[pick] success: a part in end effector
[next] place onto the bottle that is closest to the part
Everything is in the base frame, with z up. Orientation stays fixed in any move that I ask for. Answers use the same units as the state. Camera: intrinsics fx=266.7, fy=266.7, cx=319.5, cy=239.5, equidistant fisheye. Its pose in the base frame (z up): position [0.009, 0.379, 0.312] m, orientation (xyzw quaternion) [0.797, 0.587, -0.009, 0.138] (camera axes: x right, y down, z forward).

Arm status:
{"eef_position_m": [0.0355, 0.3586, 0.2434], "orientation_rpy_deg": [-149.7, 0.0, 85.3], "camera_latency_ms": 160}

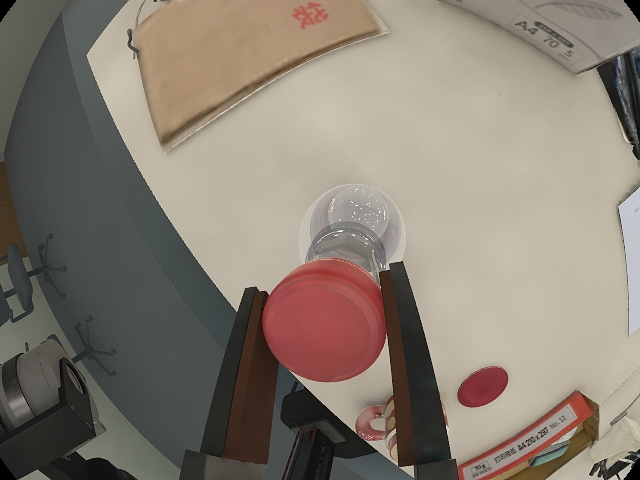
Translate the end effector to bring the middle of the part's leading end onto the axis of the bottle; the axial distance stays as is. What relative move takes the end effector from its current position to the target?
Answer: [-0.0033, 0.0026, 0.0000]
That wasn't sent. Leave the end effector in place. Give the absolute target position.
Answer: [0.0355, 0.3586, 0.2434]
